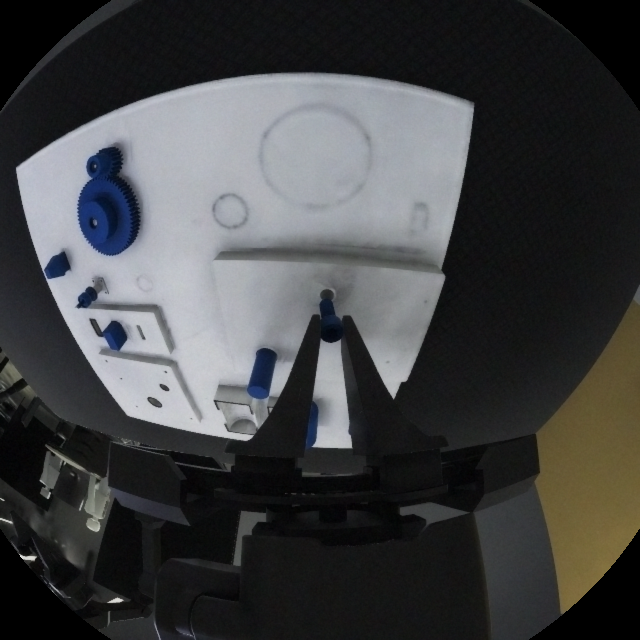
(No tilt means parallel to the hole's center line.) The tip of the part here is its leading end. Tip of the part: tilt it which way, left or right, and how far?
7° to the right

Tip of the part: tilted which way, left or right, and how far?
7° to the left

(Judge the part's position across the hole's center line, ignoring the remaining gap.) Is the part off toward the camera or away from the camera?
toward the camera

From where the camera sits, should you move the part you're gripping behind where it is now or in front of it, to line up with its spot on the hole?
Behind

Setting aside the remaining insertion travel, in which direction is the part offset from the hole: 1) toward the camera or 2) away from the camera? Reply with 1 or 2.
1
